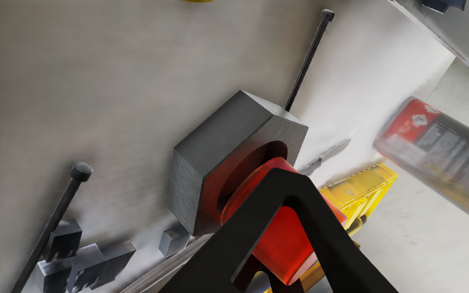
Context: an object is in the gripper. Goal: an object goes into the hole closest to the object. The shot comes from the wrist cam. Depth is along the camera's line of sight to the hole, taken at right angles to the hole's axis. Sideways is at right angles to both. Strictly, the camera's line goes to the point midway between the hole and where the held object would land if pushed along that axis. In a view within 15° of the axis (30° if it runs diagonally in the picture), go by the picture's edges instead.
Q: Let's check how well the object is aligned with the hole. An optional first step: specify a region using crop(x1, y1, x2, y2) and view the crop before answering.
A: crop(140, 93, 340, 293)
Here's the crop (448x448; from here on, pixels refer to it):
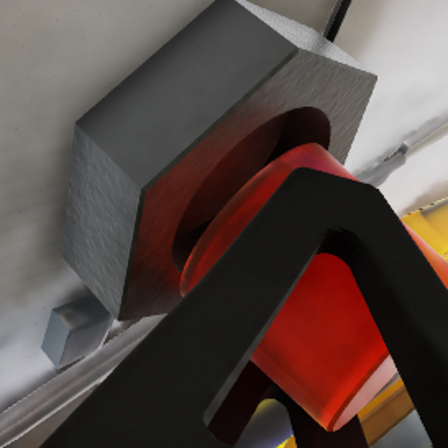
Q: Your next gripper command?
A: Tilt the object's tail end 5 degrees closer to the camera, pivoting on its leading end. Shift the object 4 mm up in the image and 4 mm closer to the camera. Then slide it straight in.
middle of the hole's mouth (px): (255, 195)
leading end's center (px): (255, 223)
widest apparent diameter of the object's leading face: 204 px
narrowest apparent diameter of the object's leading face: 62 px
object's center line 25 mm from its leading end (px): (361, 322)
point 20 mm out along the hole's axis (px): (338, 271)
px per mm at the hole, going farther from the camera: 2.3
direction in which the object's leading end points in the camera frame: [-0.68, -0.60, 0.41]
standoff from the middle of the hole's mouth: 2 mm
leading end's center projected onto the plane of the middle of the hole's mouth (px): (248, 216)
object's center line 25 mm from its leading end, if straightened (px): (359, 320)
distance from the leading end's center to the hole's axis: 5 mm
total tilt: 5 degrees
